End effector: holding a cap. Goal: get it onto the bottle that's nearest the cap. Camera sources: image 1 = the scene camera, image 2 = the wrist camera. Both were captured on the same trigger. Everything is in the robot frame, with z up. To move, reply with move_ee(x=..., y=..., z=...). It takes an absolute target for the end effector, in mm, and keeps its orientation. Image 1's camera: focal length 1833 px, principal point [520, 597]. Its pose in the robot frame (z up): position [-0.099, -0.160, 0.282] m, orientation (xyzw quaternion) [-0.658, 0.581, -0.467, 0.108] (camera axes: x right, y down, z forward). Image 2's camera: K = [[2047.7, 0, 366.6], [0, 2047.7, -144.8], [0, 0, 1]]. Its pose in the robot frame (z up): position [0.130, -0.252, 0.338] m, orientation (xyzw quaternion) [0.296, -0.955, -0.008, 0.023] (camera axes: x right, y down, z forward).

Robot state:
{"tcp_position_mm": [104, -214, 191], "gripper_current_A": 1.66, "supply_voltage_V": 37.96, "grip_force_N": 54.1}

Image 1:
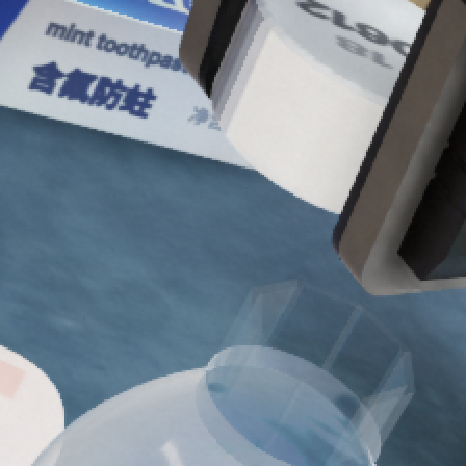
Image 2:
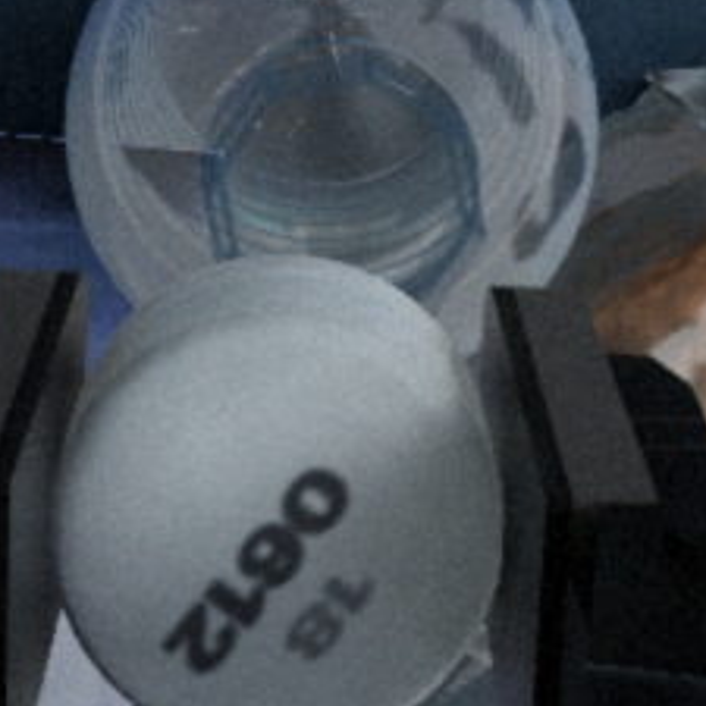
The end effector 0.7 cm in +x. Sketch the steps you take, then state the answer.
Now at [104, -214, 191]
Move by [7, 0, 0]
x: 104 + 7 = 111
y: -214 + 0 = -214
z: 191 + 0 = 191
So: move_ee(x=111, y=-214, z=191)
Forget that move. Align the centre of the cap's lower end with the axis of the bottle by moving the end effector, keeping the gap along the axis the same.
move_ee(x=107, y=-227, z=191)
